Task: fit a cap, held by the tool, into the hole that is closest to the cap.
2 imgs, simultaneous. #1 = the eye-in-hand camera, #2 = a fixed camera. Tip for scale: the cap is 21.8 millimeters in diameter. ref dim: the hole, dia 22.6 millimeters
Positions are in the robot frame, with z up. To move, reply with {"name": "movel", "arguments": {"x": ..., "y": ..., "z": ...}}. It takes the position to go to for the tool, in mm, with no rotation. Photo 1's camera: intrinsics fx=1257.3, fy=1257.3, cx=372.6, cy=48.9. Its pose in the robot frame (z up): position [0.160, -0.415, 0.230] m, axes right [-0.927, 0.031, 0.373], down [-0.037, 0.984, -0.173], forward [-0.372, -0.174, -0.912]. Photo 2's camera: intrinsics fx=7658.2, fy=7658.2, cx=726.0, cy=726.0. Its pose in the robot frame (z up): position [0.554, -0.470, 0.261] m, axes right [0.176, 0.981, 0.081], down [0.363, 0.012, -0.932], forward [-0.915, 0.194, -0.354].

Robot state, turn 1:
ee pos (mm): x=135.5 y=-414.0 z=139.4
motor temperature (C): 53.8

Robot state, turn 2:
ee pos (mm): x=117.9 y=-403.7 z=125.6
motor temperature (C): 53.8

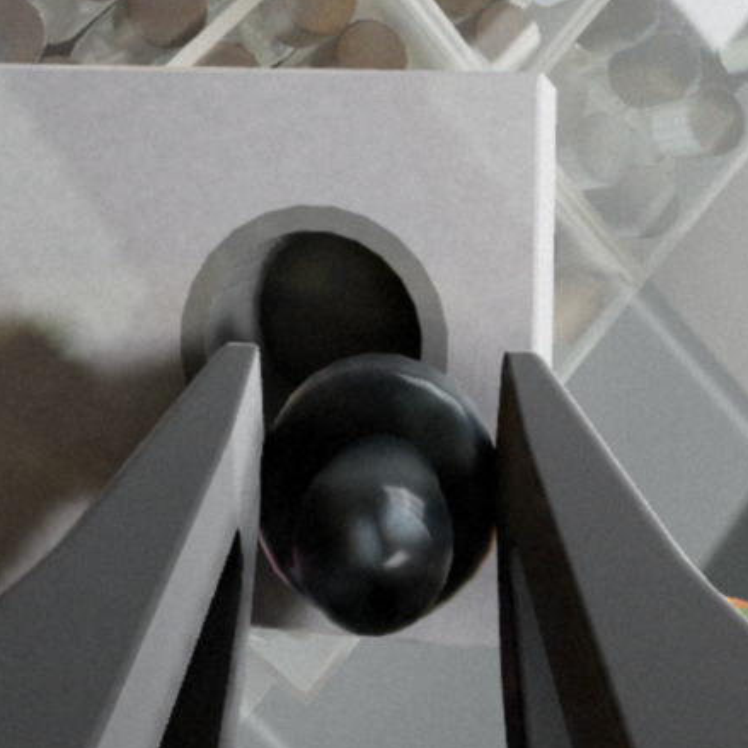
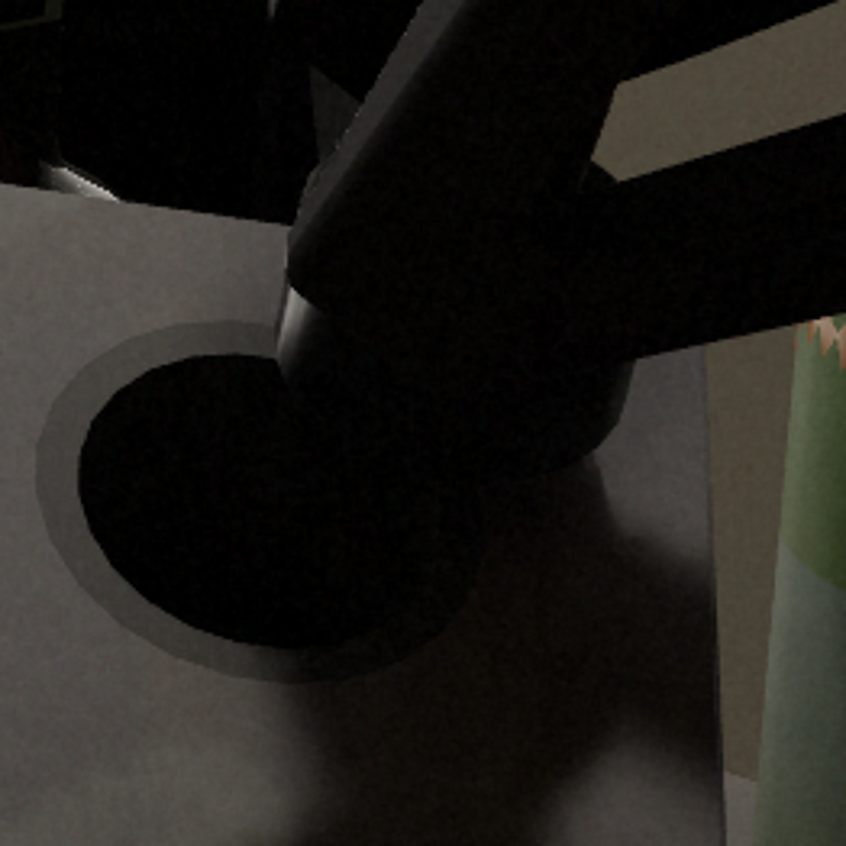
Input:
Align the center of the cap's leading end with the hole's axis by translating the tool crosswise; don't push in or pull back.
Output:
{"name": "movel", "arguments": {"x": 124.6, "y": -415.0, "z": 122.6}}
